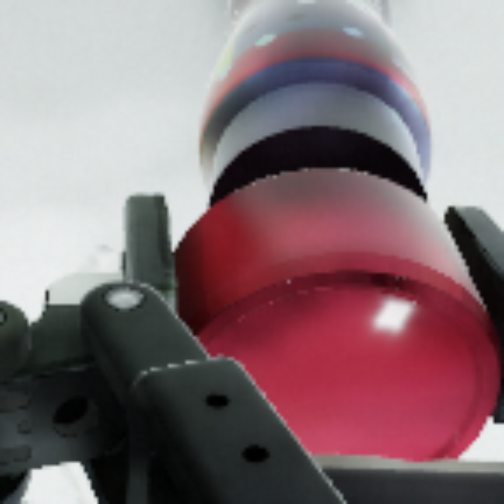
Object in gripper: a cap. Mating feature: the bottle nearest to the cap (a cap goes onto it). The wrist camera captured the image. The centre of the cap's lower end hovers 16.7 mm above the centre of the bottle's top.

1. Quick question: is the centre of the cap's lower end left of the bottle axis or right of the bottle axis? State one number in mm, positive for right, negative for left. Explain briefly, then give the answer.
Leading end at (308, 291), bottle at (316, 223)
Gap along the axis ≈ 16.7 mm
Pushed straight on, it lands at (305, 237)
Its miss has a component of 11.4 px left
Scale that way ≈ 5.29 px/mm
Offset = 11.4 / 5.29 = 2.2 mm
Final answer: -2.2
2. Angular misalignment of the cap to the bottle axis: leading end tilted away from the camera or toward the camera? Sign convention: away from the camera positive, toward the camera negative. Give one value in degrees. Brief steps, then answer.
Leading end at (308, 291)
20 mm back along its center line: (324, 368)
If it were straight, that would be at (311, 370)
The difference has a component of 1.2 px toward the camera
At about 4.69 px/mm, that's 1.2 / 4.69 = 0.3 mm
Its rear end leans asin(0.3 / 20) = 1° that way, so its leading end points away from the camera
Final answer: +1
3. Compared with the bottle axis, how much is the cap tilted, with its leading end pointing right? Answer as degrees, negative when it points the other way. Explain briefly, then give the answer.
Leading end at (308, 291)
20 mm back along its center line: (324, 368)
If it were straight, that would be at (311, 370)
The difference has a component of 12.5 px right
At about 6.42 px/mm, that's 12.5 / 6.42 = 1.9 mm
Its rear end leans asin(1.9 / 20) = 5° that way, so its leading end points left
Final answer: -5
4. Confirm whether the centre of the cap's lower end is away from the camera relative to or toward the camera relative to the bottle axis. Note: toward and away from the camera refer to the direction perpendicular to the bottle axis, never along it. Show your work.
Leading end at (308, 291), bottle at (316, 223)
Gap along the axis ≈ 16.7 mm
Pushed straight on, it lands at (305, 237)
Its miss has a component of 13.6 px away from the camera
Scale that way ≈ 4.27 px/mm
Offset = 13.6 / 4.27 = 3.2 mm
Final answer: Away
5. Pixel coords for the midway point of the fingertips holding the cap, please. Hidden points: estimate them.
(300, 239)
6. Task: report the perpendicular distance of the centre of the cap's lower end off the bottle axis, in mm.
3.8
